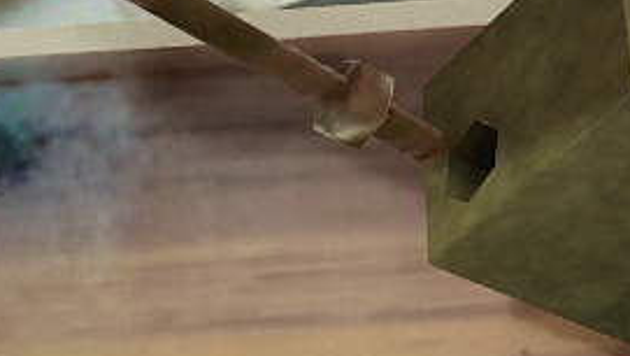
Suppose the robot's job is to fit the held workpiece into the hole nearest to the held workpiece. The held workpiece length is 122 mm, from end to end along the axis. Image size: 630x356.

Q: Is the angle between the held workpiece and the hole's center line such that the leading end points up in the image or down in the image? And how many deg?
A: Down, 5°
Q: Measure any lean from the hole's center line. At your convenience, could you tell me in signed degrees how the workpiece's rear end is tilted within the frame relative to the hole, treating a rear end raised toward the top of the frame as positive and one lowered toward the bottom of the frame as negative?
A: +5°
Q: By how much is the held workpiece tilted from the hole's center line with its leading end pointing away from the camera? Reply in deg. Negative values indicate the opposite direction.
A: 0
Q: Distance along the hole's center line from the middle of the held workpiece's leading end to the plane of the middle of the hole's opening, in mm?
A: 2 mm
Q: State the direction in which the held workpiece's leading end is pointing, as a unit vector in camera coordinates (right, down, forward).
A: [0.73, 0.38, 0.57]
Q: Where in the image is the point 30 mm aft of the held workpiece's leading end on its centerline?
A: (227, 33)
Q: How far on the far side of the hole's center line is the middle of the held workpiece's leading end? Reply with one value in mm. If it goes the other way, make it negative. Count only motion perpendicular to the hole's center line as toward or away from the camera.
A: 6
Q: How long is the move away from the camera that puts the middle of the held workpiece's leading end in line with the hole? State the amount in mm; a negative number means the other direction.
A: -6
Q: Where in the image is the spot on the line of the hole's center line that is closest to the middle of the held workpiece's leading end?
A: (457, 154)
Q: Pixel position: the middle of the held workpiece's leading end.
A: (434, 149)
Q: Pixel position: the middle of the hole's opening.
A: (471, 160)
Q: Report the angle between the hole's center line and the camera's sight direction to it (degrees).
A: 61°
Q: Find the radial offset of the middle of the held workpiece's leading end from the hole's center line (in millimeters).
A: 6 mm
